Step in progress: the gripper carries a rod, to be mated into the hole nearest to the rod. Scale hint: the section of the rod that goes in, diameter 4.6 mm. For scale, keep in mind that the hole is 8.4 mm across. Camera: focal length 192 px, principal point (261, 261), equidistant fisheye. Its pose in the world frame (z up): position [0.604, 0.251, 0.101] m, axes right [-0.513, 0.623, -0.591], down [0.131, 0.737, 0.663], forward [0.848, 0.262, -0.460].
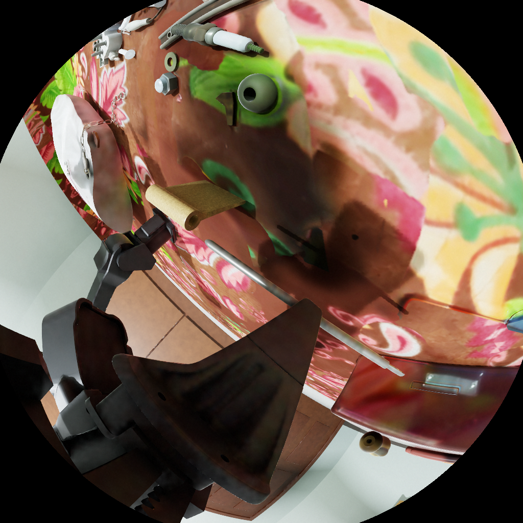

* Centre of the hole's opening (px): (193, 220)
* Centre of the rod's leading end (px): (205, 240)
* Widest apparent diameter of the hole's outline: 13 px
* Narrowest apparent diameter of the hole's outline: 8 px
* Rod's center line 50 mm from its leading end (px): (278, 292)
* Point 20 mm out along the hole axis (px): (214, 235)
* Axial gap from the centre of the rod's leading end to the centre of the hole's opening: 21.0 mm
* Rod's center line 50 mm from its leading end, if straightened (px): (278, 292)
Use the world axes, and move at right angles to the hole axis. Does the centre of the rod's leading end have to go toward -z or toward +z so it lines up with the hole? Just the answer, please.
-z
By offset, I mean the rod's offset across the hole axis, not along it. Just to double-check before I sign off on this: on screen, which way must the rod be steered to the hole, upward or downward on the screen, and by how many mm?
Upward, 5.4 mm
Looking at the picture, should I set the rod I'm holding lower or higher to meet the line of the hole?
higher
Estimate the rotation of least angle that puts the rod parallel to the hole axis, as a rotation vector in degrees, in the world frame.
[0, 0, 0]
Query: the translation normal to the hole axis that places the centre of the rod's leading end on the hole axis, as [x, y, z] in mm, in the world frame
[3.1, 2.1, -7.7]
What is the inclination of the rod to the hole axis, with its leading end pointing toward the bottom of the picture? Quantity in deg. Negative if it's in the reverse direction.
0
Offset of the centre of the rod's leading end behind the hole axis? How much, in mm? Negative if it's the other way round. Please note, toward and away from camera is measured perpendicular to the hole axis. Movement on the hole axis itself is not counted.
-6.6
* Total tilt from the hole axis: 0 degrees
